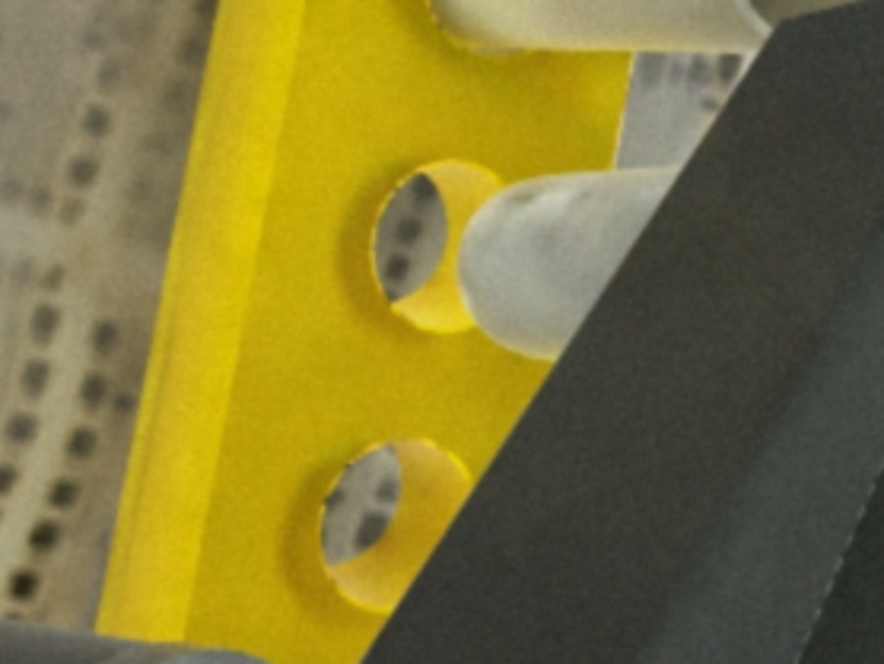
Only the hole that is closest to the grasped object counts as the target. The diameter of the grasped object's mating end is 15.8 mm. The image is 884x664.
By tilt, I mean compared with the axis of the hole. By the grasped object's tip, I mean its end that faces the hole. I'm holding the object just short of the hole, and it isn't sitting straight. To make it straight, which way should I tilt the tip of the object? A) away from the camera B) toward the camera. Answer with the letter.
A

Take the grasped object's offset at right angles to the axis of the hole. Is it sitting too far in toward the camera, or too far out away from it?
Too far in toward the camera

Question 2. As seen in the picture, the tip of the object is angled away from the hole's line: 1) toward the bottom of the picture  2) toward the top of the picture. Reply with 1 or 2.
1
